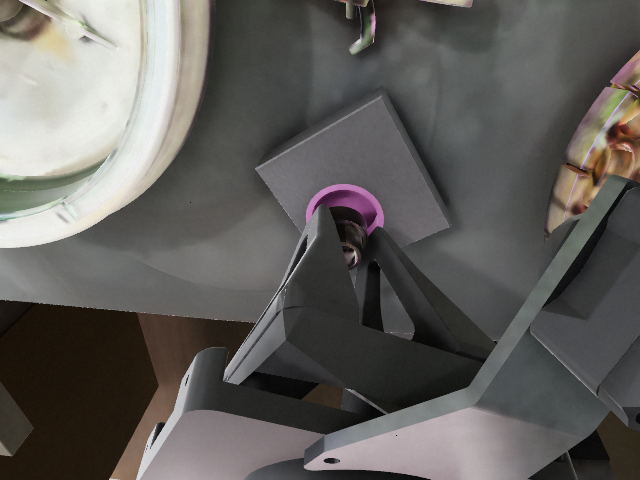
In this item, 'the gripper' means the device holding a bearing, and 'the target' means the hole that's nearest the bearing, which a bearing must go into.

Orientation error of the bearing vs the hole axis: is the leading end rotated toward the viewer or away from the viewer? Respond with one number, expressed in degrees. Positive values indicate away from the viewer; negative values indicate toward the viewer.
-11.3
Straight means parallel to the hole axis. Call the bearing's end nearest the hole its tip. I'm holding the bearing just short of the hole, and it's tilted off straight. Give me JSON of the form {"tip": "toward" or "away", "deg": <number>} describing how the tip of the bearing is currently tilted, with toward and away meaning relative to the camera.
{"tip": "toward", "deg": 11.3}
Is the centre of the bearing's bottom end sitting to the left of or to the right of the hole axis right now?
left
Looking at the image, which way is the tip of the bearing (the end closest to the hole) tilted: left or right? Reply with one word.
left
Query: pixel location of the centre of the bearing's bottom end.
[338, 226]
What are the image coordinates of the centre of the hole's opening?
[344, 219]
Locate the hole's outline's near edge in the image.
[349, 190]
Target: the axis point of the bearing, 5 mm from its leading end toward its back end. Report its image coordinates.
[339, 234]
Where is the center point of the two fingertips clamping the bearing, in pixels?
[345, 225]
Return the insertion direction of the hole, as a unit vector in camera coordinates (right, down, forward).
[0.12, -0.52, 0.84]
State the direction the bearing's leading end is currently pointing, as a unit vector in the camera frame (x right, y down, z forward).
[0.01, -0.69, 0.72]
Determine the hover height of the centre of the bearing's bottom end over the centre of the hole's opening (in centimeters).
0.6
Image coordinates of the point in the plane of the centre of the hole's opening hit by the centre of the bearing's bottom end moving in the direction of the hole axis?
[339, 220]
